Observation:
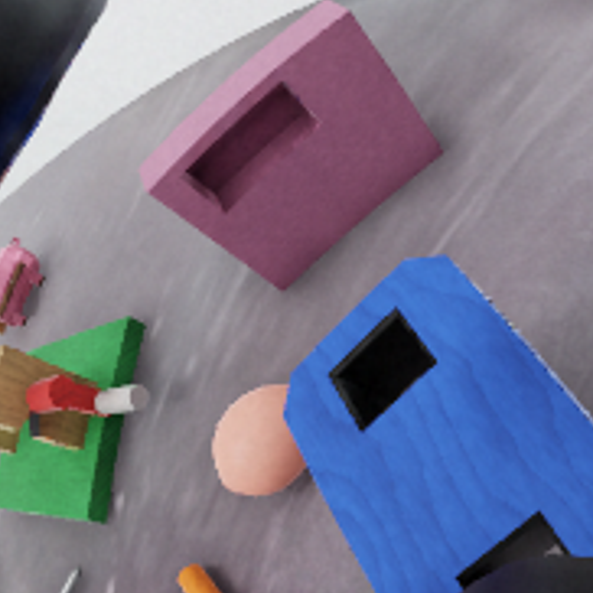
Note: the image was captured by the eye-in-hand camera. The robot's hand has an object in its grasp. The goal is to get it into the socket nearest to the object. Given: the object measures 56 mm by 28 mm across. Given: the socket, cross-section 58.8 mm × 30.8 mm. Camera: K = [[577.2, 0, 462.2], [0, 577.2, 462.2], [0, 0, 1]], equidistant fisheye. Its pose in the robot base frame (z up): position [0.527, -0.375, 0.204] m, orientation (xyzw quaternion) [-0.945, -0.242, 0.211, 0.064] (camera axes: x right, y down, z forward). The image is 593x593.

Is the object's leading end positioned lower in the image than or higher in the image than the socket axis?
higher
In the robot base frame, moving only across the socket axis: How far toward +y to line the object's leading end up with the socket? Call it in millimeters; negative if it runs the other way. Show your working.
Move to the right ≈ 5.7 mm, along [0.36, 0.82, -0.43]
Move toward the bottom of the picture ≈ 7.5 mm, along [-0.17, -0.40, -0.90]
y: 5.7 × 0.82 + 7.5 × -0.4 = 1.7 mm
Answer: 1.7
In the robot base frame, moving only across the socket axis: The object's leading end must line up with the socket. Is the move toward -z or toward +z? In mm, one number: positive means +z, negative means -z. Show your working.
Move to the right ≈ 5.7 mm, along [0.36, 0.82, -0.43]
Move toward the bottom of the picture ≈ 7.5 mm, along [-0.17, -0.40, -0.90]
z: 5.7 × -0.43 + 7.5 × -0.9 = -9.2 mm
Answer: -9.2
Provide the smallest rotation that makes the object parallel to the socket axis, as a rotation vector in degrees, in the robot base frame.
[0, 0, 1]
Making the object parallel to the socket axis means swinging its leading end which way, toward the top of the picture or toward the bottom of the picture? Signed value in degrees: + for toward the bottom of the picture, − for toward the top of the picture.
0
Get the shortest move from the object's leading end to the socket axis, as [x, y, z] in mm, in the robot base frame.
[0.8, 1.7, -9.2]
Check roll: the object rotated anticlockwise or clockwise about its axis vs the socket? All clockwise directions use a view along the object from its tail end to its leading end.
anticlockwise
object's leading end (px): (376, 336)
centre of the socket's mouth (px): (251, 148)
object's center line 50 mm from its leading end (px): (478, 484)
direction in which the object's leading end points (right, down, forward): [-0.52, -0.75, 0.40]
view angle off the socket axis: 29 degrees
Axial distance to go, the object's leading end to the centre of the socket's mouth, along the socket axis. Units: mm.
Can't tell exactly from this far: roughly 114 to 141 mm. A closer look would settle it.
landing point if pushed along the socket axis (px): (235, 139)
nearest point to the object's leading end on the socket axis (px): (398, 345)
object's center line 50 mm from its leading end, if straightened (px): (481, 482)
